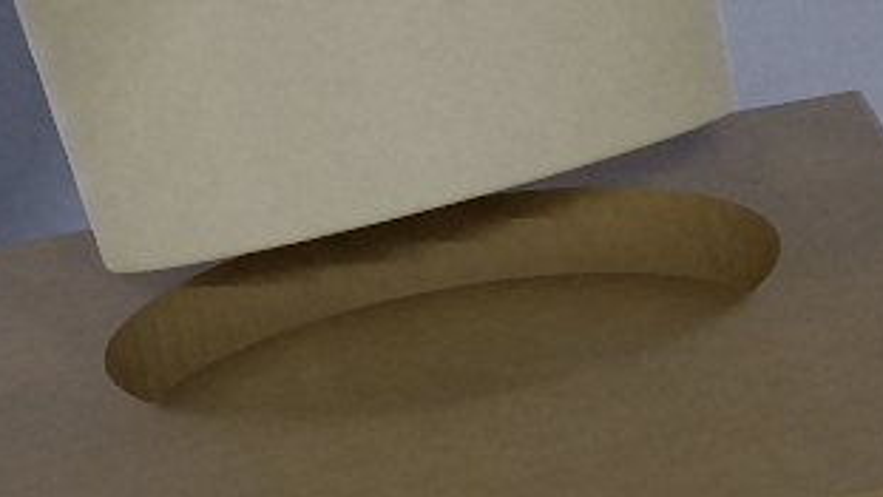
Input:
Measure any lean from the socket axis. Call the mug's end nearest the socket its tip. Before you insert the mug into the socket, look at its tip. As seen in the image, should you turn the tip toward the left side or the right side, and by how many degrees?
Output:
The left side, 4 degrees
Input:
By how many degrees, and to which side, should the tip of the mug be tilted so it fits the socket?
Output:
4° to the left
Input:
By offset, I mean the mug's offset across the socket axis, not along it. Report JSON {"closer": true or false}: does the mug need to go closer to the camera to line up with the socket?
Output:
{"closer": true}
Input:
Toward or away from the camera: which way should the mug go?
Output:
Toward the camera
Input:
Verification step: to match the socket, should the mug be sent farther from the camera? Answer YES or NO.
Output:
NO
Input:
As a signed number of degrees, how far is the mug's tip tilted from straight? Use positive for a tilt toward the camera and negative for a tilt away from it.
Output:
+11°
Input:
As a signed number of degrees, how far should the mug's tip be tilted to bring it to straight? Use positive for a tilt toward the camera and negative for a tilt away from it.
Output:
-11°
